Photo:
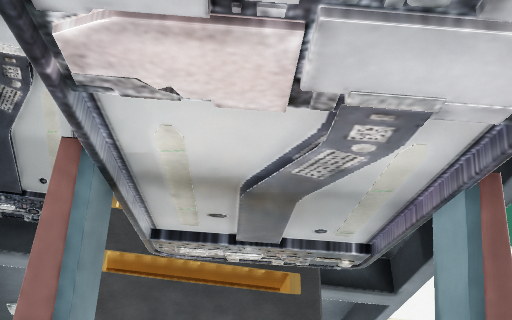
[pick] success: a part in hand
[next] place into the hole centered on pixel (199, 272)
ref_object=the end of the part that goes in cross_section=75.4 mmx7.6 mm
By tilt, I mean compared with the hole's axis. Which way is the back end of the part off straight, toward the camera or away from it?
Toward the camera, by 18°.

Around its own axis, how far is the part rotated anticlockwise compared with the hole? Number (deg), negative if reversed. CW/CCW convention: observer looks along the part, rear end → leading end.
0

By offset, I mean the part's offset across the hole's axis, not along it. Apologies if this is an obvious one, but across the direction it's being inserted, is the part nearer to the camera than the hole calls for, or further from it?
nearer

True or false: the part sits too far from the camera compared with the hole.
False

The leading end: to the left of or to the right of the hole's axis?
Right

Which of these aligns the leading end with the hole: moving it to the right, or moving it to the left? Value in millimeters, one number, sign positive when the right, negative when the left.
-18
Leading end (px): [257, 253]
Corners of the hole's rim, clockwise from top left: [107, 251], [289, 273], [289, 292], [103, 270]
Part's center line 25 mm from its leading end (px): [261, 238]
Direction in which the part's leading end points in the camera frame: [-0.05, 0.35, 0.93]
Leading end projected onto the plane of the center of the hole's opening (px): [237, 293]
